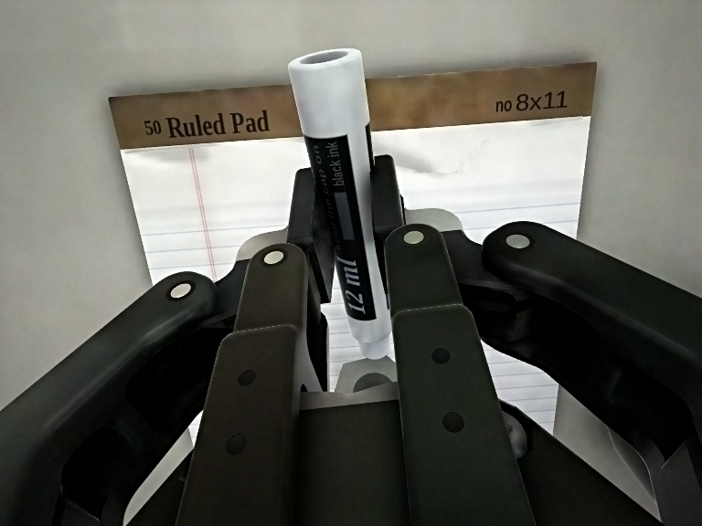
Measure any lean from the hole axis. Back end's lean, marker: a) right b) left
b
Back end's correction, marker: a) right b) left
a
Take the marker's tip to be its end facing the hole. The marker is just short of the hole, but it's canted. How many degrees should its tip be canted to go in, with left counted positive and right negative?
+8°
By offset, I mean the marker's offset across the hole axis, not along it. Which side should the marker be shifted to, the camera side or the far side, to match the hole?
The camera side, 10.0 mm.
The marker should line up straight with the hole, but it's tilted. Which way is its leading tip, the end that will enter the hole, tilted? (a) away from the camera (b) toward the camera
b
